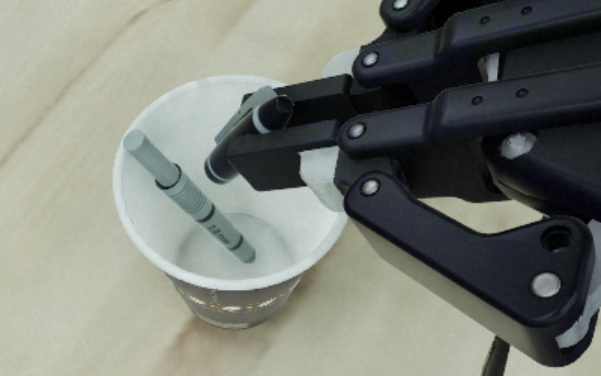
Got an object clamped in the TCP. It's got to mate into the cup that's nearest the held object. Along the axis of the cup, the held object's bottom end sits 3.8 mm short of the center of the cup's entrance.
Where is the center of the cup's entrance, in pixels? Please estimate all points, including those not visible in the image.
(232, 173)
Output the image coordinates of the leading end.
(220, 168)
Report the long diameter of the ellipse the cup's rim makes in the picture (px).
226 px
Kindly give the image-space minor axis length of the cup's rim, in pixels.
200 px
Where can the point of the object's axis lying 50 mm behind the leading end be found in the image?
(284, 104)
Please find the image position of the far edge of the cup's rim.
(227, 78)
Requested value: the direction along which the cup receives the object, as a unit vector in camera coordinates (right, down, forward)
[0.04, 0.33, 0.94]
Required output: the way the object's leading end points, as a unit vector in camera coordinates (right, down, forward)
[-0.36, 0.22, 0.91]
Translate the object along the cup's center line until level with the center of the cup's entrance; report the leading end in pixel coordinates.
(220, 173)
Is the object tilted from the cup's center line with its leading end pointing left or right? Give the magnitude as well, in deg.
left, 23 degrees
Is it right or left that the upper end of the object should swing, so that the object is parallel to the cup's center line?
left
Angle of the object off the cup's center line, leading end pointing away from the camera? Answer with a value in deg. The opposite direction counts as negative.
7
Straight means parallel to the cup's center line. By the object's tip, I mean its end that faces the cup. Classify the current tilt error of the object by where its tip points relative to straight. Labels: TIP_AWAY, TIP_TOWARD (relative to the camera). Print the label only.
TIP_AWAY
